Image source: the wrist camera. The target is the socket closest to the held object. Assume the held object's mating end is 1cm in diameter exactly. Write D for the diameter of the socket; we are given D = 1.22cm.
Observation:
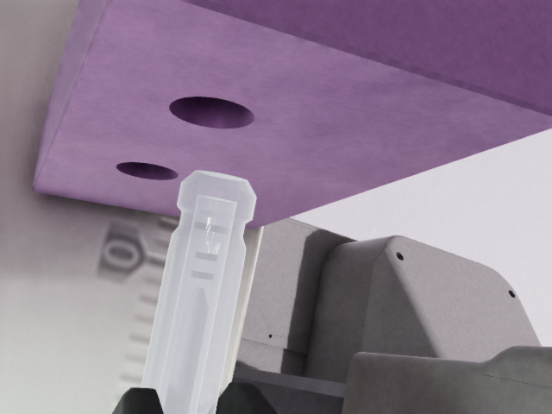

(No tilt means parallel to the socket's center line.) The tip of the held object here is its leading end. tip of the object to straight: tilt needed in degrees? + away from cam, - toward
+10.1°
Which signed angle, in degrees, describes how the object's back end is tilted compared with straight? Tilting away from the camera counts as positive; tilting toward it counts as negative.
+10.1°
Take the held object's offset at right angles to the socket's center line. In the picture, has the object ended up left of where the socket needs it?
No
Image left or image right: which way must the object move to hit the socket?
Image left
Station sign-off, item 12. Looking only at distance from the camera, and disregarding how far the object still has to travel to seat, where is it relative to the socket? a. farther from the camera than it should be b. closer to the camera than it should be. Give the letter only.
b
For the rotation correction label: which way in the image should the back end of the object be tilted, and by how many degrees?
Right, 4.2°
